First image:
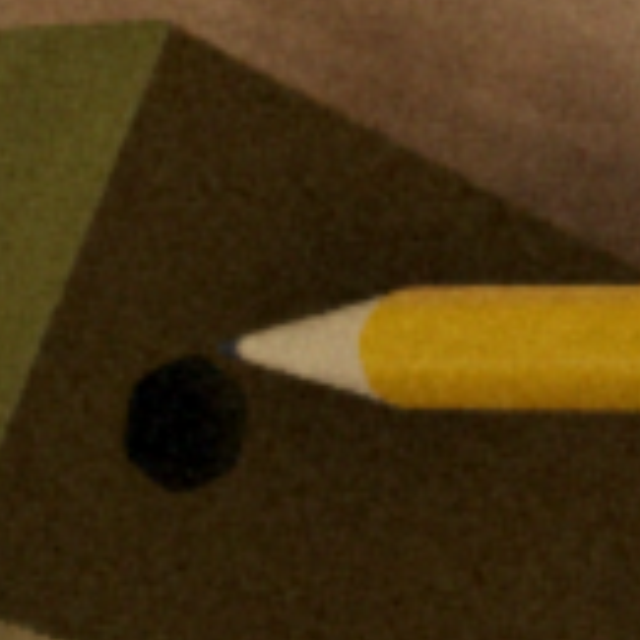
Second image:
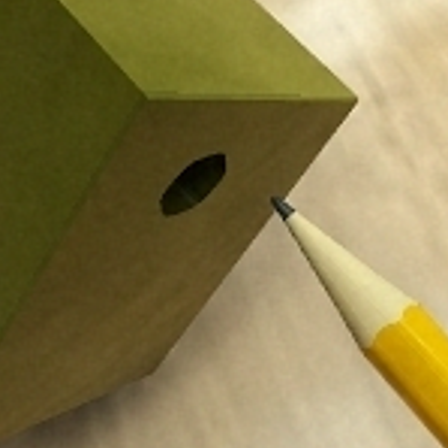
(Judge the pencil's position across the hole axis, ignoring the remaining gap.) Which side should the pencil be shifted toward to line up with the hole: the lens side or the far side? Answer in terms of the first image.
the far side

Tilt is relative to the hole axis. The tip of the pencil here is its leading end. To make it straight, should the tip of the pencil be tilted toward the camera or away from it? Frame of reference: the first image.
The tip should be tilted 3.4° away from the camera.

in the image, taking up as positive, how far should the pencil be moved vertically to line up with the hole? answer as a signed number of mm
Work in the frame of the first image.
-5.1 mm
